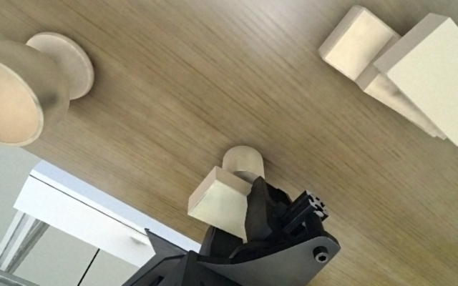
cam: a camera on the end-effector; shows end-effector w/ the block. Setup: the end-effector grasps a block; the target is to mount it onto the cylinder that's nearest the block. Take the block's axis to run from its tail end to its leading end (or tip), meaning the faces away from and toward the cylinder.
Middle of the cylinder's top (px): (242, 188)
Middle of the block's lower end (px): (242, 202)
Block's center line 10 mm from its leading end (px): (243, 213)
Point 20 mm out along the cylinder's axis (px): (242, 211)
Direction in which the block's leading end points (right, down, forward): [-0.05, -0.51, 0.86]

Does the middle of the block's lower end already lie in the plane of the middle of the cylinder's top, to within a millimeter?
No
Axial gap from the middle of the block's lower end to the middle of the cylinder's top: 0.0068 m
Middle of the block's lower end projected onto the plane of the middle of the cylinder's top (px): (242, 194)
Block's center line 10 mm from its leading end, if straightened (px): (242, 213)

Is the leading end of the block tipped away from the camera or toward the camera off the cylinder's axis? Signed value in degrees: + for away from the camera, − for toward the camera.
1

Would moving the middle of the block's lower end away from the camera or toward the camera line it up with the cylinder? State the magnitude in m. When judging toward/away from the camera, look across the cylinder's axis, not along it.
Toward, 0.0055 m

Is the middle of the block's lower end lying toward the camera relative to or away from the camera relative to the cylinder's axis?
Away

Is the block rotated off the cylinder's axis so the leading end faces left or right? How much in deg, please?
Left, 6°
